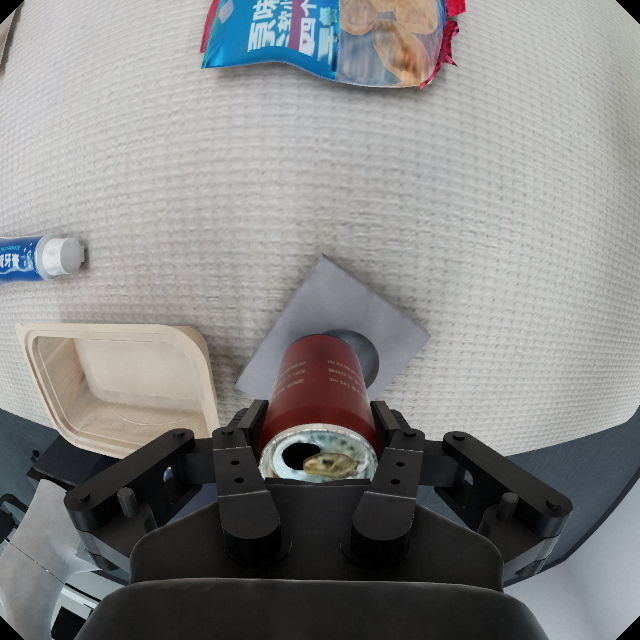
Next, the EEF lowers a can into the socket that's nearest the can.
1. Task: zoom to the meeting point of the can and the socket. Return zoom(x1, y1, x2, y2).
zoom(180, 260, 420, 500)
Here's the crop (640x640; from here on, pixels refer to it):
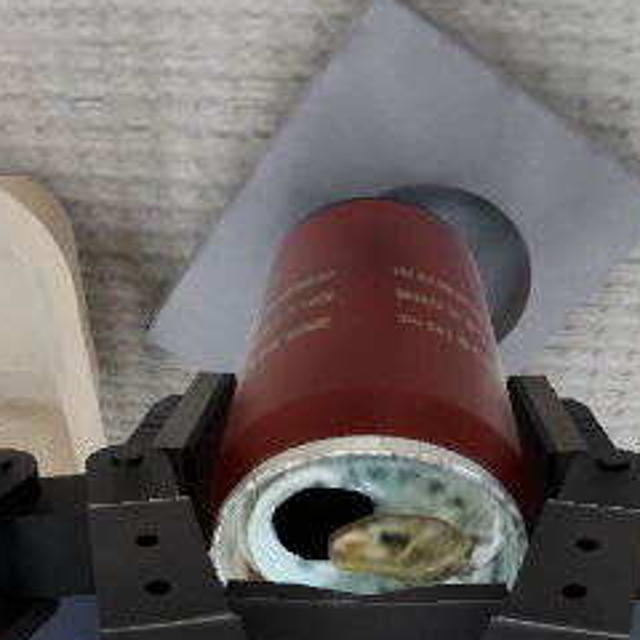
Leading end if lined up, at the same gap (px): (427,312)
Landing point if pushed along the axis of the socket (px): (372,267)
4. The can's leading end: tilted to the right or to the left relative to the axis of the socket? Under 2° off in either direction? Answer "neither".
neither
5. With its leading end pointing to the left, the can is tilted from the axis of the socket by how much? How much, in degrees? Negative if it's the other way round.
-1
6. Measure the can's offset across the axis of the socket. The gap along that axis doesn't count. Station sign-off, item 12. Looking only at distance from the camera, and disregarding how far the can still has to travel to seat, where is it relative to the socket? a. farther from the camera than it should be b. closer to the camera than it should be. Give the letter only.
b
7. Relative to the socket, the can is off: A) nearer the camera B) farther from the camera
A
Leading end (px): (372,294)
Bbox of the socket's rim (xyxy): [315, 184, 531, 373]
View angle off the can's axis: 29°
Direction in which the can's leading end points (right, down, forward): [0.01, -0.33, 0.94]
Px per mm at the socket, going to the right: 3.8
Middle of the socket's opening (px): (424,285)
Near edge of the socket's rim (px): (418,184)
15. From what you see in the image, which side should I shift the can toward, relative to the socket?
The right
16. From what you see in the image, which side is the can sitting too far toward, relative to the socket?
The left
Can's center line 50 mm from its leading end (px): (371,419)
